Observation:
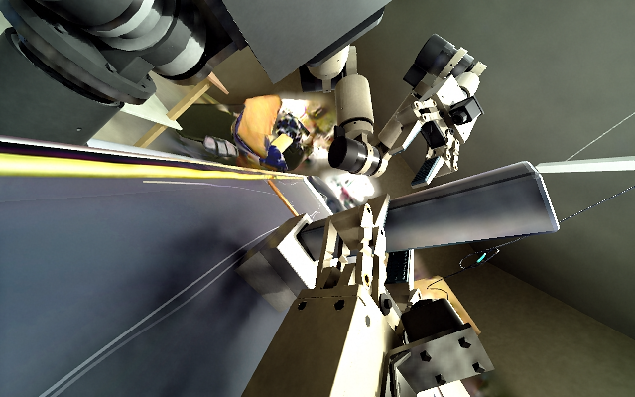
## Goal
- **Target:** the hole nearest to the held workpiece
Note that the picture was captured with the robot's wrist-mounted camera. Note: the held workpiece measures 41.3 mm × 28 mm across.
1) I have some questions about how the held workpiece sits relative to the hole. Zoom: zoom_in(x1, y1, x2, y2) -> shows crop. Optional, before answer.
zoom_in(280, 160, 440, 320)
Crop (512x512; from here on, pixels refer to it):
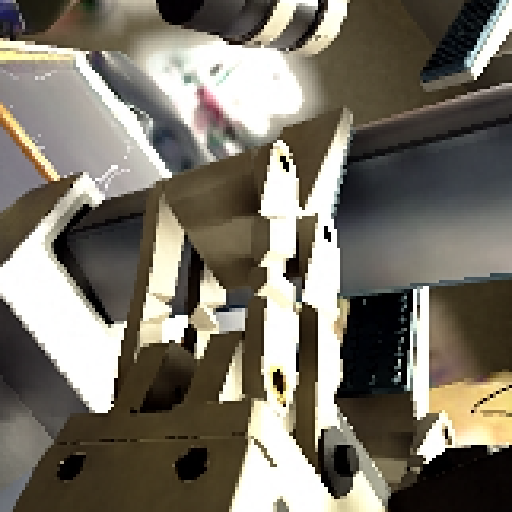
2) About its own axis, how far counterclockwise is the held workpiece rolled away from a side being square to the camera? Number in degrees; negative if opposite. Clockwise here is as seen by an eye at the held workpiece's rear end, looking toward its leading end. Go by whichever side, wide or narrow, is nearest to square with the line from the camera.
26.1
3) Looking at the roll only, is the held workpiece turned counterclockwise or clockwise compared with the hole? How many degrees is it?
Clockwise, 7.2 degrees
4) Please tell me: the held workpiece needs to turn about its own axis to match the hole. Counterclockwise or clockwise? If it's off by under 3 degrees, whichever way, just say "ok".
Counterclockwise
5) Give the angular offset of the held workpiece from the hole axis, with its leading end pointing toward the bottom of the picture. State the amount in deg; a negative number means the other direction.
-0.2
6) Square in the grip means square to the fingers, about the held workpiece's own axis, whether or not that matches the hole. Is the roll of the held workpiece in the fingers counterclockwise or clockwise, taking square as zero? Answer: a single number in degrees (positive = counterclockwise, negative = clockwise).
-7.3
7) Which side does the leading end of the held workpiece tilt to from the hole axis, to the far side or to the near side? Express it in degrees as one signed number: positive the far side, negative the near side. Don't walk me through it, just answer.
-0.6
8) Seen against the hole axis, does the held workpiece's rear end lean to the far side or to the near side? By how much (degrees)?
Far side, 0.6 degrees
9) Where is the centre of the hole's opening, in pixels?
(98, 264)
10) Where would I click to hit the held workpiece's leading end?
(105, 261)
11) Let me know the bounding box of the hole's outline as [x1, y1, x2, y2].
[48, 199, 142, 330]
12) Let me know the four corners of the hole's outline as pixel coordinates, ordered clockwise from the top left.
(86, 199), (142, 279), (110, 330), (48, 246)
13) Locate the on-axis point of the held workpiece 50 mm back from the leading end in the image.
(207, 240)
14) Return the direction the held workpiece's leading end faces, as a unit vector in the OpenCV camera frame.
[-0.72, 0.28, 0.64]
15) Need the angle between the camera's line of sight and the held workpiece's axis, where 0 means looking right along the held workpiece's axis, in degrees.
45.6 degrees
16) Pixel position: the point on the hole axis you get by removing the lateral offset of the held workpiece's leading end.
(101, 263)
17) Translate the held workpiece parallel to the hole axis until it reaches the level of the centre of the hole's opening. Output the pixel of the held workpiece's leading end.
(102, 262)
